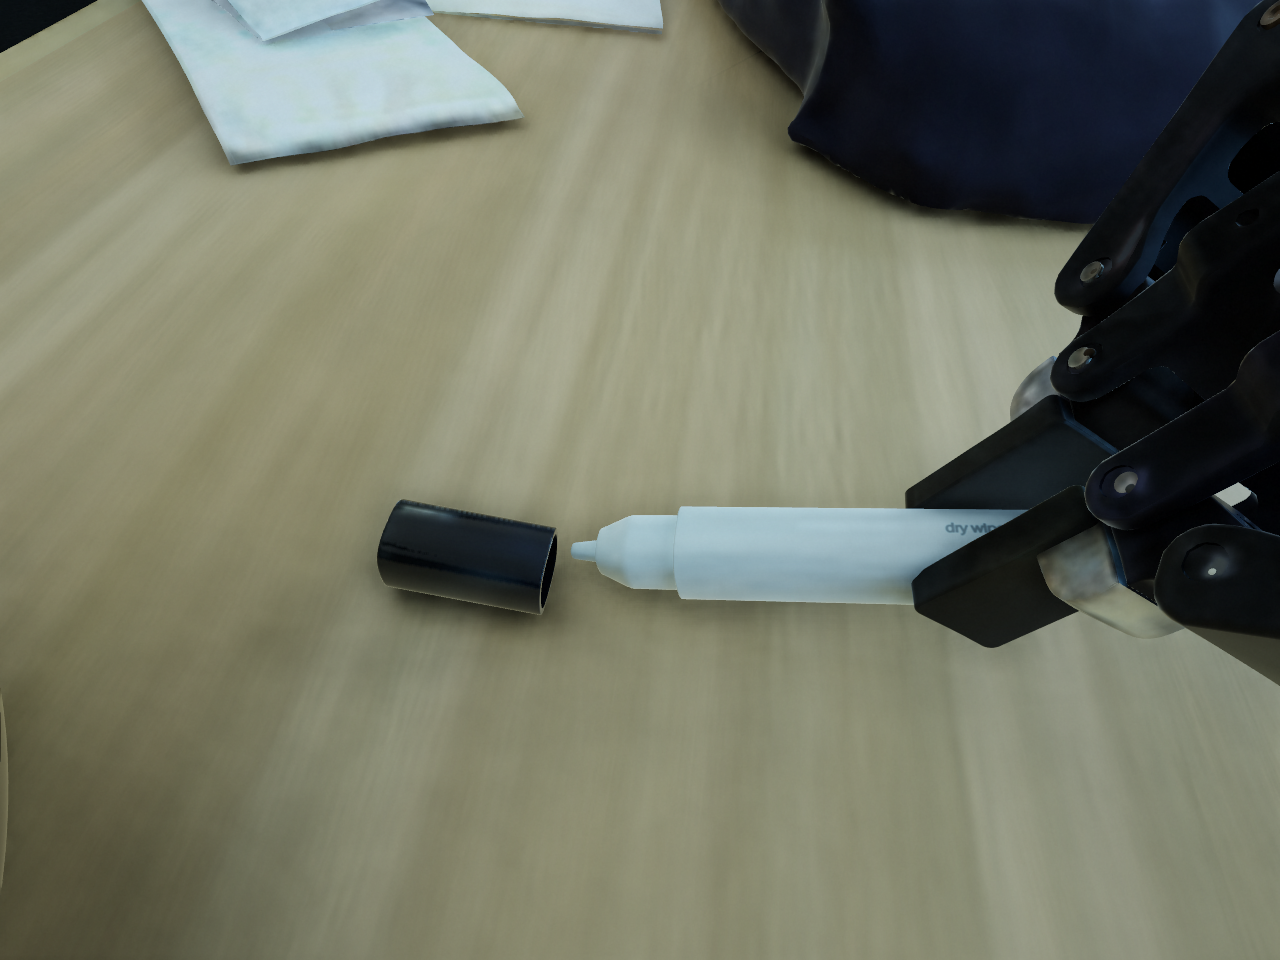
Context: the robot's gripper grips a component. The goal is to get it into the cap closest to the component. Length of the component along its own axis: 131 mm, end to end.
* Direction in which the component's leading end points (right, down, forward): [-0.97, 0.00, 0.23]
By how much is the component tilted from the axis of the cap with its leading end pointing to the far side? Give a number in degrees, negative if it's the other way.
+13
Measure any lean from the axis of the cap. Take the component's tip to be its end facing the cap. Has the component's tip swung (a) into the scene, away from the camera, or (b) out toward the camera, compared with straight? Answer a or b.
a
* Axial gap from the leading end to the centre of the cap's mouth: 3.5 mm
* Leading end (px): [570, 550]
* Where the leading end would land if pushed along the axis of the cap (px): [555, 547]
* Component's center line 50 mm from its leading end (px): [798, 554]
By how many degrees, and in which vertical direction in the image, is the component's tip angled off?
9° down
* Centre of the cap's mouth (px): [549, 571]
